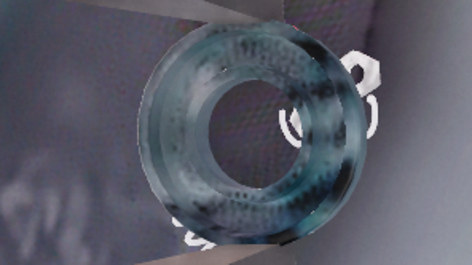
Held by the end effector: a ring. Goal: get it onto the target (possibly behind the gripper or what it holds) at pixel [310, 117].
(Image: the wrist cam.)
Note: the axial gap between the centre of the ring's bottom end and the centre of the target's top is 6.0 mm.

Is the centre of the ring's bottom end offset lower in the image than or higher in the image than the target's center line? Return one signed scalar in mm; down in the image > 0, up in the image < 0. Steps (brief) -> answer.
Leading end at [259, 134], target at [310, 117]
Gap along the axis ≈ 6.0 mm
Pushed straight on, it lands at [273, 133]
Its miss has a component of 15.3 px down in the image
Scale that way ≈ 4.64 px/mm
Offset = 15.3 / 4.64 = 3.3 mm
Answer: 3.3
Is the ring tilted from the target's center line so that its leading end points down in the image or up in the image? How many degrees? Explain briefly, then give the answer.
Leading end at [259, 134]
10 mm back along its center line: [235, 133]
If it were straight, that would be at [234, 135]
The difference has a component of 1.3 px up in the image
At about 5.04 px/mm, that's 1.3 / 5.04 = 0.3 mm
Its rear end leans asin(0.3 / 10) = 2° that way, so its leading end points down in the image
Answer: Down, 2°
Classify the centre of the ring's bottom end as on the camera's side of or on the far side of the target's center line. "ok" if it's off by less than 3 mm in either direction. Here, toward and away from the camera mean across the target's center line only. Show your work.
Leading end at [259, 134], target at [310, 117]
Gap along the axis ≈ 6.0 mm
Pushed straight on, it lands at [273, 133]
Its miss has a component of 37.9 px away from the camera
Scale that way ≈ 4.4 px/mm
Offset = 37.9 / 4.4 = 8.6 mm
Answer: Far side
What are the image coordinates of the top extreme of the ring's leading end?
[255, 20]
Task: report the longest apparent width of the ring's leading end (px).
224 px
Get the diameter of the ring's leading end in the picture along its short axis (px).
212 px
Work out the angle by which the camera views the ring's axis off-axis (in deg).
27°
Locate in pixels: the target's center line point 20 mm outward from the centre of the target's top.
[265, 117]
